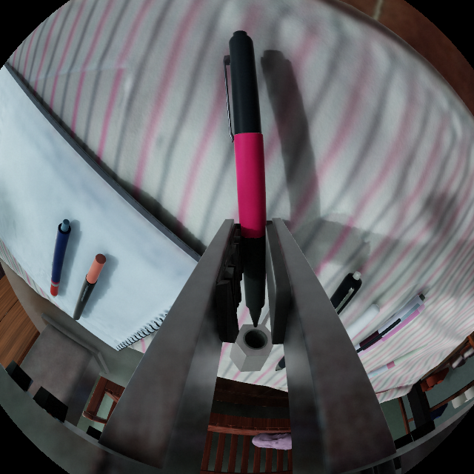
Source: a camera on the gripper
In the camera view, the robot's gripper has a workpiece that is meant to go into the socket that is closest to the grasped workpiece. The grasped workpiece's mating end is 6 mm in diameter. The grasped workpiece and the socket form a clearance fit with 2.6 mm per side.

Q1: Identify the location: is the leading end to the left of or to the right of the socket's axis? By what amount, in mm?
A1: Left, 2.3 mm
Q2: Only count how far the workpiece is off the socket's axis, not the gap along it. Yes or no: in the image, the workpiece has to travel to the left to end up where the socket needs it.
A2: No
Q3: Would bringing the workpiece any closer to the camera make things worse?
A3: No
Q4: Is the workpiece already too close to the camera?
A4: No
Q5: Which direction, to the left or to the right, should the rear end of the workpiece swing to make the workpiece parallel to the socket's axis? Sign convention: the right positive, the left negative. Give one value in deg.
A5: +12.6
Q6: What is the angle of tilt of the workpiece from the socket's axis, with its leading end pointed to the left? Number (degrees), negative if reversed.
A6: -12.6
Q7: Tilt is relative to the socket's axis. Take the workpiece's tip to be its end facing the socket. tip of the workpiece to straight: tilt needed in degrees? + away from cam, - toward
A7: +5.1°
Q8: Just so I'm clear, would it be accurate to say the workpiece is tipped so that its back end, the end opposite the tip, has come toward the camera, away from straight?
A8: No
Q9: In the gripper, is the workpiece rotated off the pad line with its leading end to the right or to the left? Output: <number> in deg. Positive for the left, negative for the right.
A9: -0.8
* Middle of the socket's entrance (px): (255, 339)
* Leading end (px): (255, 326)
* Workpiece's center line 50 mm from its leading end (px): (253, 239)
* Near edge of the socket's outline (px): (252, 347)
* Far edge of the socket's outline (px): (258, 331)
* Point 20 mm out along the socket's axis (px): (263, 316)
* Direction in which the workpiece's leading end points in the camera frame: [0.06, 0.93, 0.36]
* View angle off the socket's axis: 32.6°
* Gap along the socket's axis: 2.1 mm
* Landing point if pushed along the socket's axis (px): (254, 328)
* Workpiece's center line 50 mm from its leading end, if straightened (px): (278, 249)
